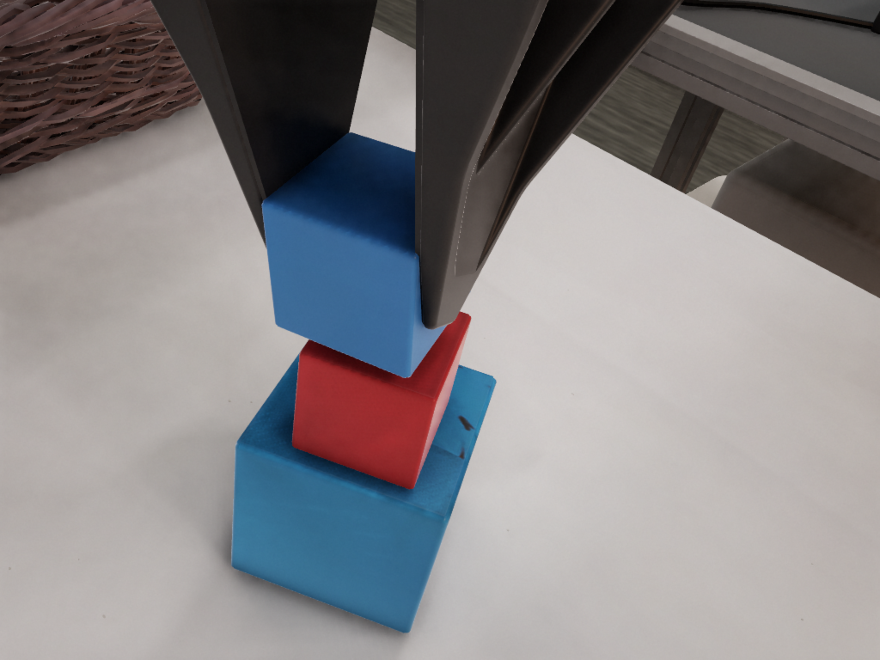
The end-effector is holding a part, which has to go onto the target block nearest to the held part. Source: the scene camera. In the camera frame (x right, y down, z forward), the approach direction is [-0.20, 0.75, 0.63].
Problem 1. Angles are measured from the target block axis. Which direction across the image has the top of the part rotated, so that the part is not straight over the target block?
Left
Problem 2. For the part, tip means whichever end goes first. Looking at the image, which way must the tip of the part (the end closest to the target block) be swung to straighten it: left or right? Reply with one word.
left
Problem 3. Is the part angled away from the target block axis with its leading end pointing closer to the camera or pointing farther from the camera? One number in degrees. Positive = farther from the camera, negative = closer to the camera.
4
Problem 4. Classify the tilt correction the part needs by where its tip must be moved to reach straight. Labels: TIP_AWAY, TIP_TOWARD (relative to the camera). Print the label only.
TIP_TOWARD
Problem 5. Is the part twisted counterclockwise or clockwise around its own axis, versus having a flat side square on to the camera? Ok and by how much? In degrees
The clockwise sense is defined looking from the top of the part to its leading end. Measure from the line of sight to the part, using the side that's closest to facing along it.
clockwise, 28°
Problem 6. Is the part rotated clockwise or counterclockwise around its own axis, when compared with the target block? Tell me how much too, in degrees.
clockwise, 9°
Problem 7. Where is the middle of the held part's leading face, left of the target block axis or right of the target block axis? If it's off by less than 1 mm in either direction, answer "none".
left
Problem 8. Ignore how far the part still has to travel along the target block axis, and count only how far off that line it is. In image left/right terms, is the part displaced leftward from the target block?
Yes
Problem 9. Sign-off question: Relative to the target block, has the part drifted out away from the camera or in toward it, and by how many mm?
In toward the camera, 1 mm
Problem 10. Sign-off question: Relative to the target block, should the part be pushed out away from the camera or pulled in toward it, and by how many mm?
Out away from the camera, 1 mm
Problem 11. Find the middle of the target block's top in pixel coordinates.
(391, 332)
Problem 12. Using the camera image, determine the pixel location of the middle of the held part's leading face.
(376, 309)
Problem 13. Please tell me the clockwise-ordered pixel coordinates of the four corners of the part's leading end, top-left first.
(350, 248), (471, 292), (408, 382), (273, 326)
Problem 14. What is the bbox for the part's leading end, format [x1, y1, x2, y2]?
[273, 248, 471, 382]
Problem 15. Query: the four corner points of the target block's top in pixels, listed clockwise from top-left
(353, 273), (473, 313), (436, 401), (297, 352)
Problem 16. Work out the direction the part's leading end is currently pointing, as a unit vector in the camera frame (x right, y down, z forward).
[-0.08, 0.72, 0.69]
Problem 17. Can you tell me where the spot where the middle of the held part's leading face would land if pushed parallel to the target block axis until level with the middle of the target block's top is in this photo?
(372, 331)
